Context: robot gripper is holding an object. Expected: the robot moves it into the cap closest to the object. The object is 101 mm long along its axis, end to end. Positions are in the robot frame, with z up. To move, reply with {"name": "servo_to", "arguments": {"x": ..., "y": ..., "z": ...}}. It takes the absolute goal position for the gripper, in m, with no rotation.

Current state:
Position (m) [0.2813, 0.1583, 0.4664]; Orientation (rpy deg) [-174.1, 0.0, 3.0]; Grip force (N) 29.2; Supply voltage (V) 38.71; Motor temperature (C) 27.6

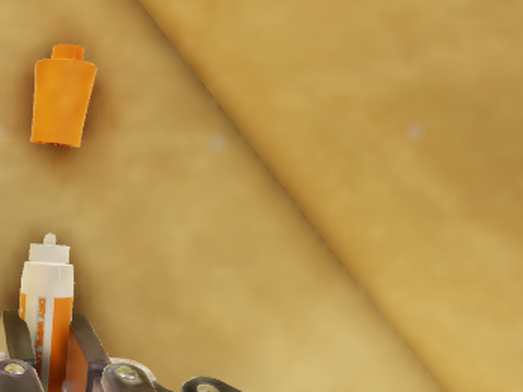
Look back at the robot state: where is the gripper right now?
[0.2813, 0.1583, 0.4664]

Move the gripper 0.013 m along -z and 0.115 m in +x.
{"name": "servo_to", "arguments": {"x": 0.3963, "y": 0.1583, "z": 0.4534}}
